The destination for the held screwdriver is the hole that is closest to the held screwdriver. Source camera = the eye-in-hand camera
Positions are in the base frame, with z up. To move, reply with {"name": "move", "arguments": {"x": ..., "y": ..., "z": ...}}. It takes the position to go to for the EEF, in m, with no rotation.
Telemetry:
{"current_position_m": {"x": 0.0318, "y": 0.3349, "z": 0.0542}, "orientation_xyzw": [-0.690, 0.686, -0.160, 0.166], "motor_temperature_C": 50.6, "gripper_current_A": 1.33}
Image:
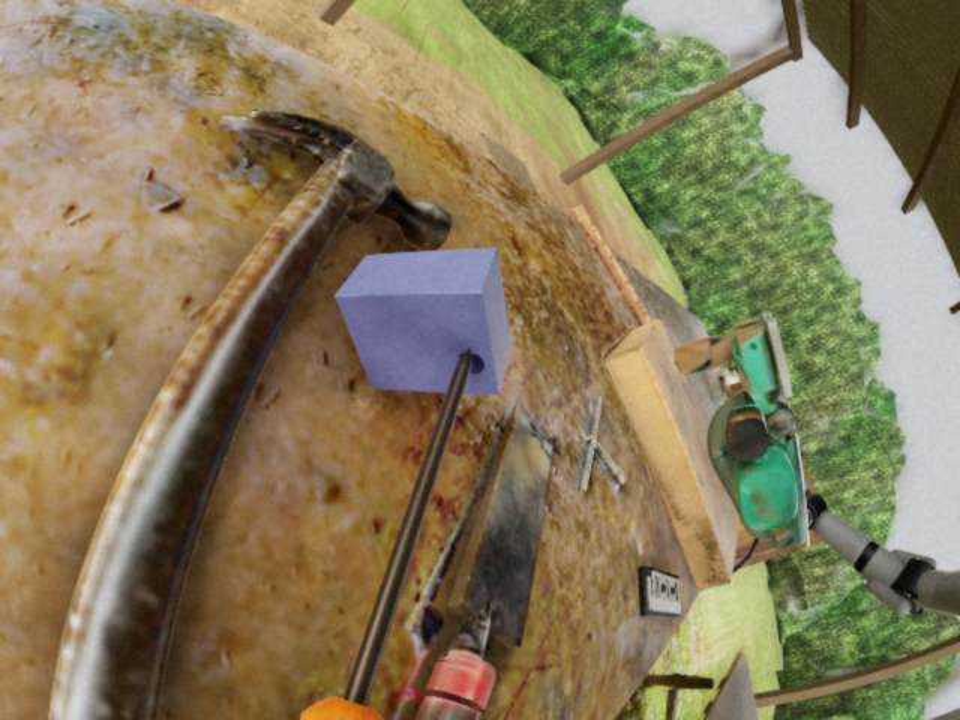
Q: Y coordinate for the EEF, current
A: 0.3349 m

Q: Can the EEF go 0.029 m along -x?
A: {"name": "move", "arguments": {"x": 0.0028, "y": 0.3349, "z": 0.0542}}
